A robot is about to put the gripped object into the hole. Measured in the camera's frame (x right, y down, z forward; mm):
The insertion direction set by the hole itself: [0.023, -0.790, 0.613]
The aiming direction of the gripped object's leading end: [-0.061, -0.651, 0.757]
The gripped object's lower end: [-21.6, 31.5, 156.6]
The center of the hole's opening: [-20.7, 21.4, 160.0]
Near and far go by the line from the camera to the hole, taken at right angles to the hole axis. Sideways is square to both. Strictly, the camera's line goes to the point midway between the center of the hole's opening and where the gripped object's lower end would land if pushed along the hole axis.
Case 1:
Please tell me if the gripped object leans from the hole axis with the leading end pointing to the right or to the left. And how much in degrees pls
Left, 3°

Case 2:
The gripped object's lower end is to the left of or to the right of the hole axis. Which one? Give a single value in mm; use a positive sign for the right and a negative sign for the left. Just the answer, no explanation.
0.0

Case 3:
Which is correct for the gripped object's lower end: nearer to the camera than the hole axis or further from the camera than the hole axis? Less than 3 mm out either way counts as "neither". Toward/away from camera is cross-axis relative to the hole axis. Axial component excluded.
Further

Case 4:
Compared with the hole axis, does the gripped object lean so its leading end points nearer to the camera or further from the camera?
Further
